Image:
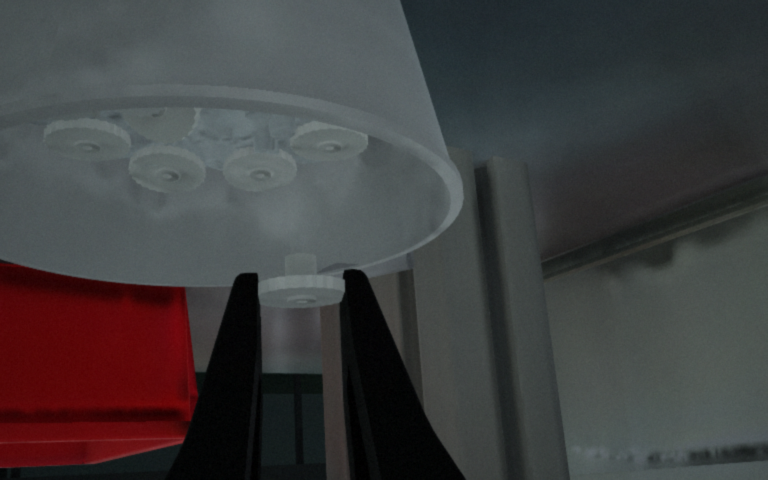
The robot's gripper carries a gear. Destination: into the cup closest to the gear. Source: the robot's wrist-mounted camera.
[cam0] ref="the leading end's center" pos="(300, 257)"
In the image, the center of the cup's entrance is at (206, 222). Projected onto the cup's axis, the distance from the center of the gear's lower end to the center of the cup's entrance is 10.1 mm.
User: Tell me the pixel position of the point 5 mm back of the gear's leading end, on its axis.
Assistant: (301, 286)

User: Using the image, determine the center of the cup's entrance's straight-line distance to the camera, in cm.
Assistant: 14.2 cm

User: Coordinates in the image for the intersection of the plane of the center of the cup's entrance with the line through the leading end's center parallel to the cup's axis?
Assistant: (298, 201)

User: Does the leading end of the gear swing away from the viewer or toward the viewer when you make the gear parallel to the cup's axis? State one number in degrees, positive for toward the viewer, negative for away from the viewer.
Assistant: -1.2

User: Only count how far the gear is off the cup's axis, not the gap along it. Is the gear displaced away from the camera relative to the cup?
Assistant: No

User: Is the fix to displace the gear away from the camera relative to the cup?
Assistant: Yes
